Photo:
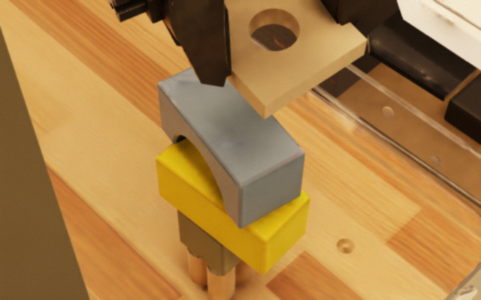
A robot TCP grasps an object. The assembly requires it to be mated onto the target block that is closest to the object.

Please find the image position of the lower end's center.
[274, 44]
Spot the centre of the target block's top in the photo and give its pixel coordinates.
[228, 115]
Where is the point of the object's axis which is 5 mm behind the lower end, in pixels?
[274, 35]
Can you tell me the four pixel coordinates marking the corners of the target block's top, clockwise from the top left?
[155, 81], [219, 51], [307, 152], [239, 188]
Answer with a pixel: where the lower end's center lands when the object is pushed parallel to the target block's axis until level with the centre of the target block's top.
[270, 117]
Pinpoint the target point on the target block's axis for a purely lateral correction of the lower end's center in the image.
[228, 42]
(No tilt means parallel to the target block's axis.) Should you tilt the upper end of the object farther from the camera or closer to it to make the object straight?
farther
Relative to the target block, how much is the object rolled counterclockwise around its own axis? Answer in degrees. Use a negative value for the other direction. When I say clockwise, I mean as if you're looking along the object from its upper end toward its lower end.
4
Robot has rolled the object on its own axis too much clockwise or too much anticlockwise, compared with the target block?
anticlockwise
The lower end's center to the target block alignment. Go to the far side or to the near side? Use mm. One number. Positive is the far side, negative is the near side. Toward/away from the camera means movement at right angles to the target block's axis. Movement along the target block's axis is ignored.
0.2
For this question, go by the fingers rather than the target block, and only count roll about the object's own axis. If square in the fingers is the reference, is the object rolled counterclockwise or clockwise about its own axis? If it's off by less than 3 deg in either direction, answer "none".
counterclockwise
